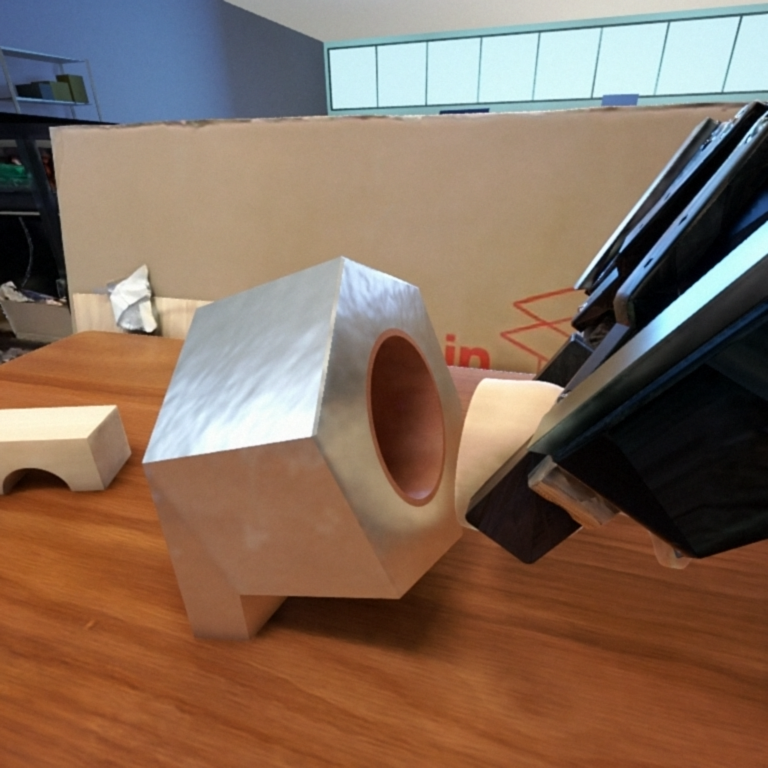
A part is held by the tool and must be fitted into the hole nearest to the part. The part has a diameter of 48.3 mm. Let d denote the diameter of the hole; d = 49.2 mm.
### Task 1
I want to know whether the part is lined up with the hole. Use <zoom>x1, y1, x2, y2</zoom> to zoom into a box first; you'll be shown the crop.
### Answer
<zoom>170, 310, 610, 750</zoom>
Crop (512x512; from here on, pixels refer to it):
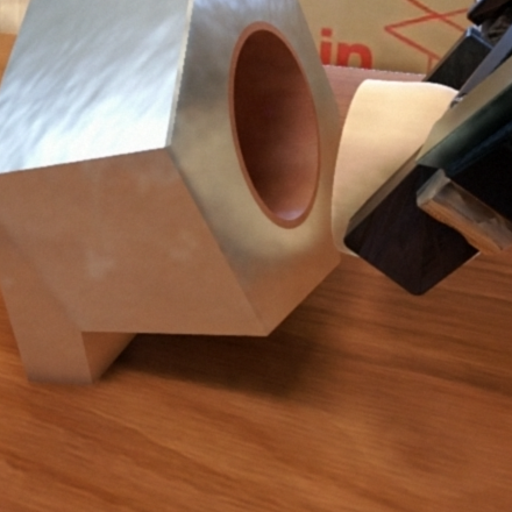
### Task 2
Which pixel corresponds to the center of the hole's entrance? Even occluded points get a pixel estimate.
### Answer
[281, 122]
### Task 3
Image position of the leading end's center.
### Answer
[355, 164]
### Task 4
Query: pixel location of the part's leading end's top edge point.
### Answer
[367, 79]
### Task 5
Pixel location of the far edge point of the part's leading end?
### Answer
[371, 157]
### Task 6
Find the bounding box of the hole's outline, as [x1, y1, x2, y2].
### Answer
[233, 29, 317, 219]
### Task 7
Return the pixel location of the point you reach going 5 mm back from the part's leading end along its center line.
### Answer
[373, 167]
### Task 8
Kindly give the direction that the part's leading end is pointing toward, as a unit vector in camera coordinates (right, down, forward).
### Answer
[-0.91, -0.13, 0.39]
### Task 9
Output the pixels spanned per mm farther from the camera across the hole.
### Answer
1.6
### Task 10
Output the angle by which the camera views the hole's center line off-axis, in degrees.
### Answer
66
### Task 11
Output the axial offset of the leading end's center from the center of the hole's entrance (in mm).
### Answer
13.1
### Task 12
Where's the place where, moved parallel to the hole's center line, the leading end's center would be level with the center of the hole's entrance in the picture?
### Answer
[310, 169]
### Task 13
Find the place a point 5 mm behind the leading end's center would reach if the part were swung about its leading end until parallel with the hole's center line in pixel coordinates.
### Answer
[373, 162]
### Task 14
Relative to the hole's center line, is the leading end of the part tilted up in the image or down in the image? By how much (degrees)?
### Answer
17° up
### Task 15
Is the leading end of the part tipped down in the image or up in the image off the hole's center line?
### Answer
Up
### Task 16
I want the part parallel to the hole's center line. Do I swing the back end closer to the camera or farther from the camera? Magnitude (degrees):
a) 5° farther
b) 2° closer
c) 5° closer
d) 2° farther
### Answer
c
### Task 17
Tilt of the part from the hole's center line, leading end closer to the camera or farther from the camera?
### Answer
Closer
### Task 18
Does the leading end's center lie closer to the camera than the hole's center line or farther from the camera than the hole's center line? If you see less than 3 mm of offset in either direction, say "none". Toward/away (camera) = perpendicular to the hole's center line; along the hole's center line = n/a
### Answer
Farther
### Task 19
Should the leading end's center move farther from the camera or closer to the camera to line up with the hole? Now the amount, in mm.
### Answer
15.0 mm closer
